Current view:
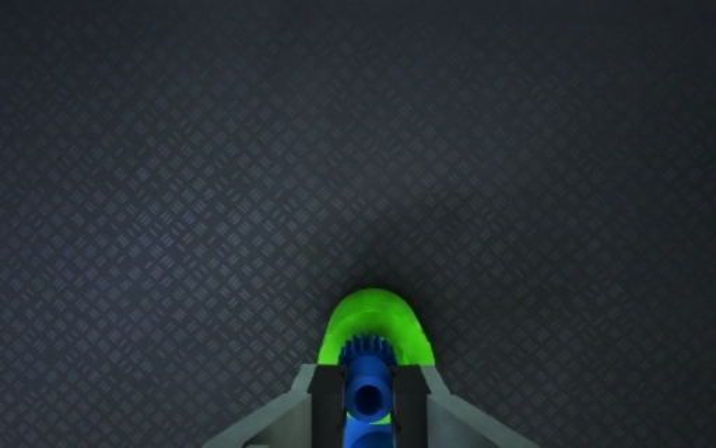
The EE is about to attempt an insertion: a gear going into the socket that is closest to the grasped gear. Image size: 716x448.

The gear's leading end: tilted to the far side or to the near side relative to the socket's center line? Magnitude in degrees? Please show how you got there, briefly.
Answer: If it were straight, the gear would be seen about 32° from end-on
It's seen about 31° from end-on
Its back end leans 32 - 31 = 1° to the near side, so its leading end points to the far side
Final answer: 1° to the far side
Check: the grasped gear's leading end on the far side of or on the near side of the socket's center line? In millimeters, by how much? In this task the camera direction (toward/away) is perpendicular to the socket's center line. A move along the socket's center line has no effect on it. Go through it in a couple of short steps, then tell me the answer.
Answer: Leading end at (367, 359), socket at (376, 368)
Gap along the axis ≈ 6.4 mm
Pushed straight in, it lands at (367, 350)
Its miss has a component of 18.4 px to the near side
Scale that way ≈ 2.36 px/mm
Offset = 18.4 / 2.36 = 7.8 mm
Final answer: 7.8 mm to the near side
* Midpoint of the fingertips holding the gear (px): (367, 383)
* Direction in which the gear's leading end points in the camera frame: [0.02, -0.03, 1.00]
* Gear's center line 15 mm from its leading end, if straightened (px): (367, 387)
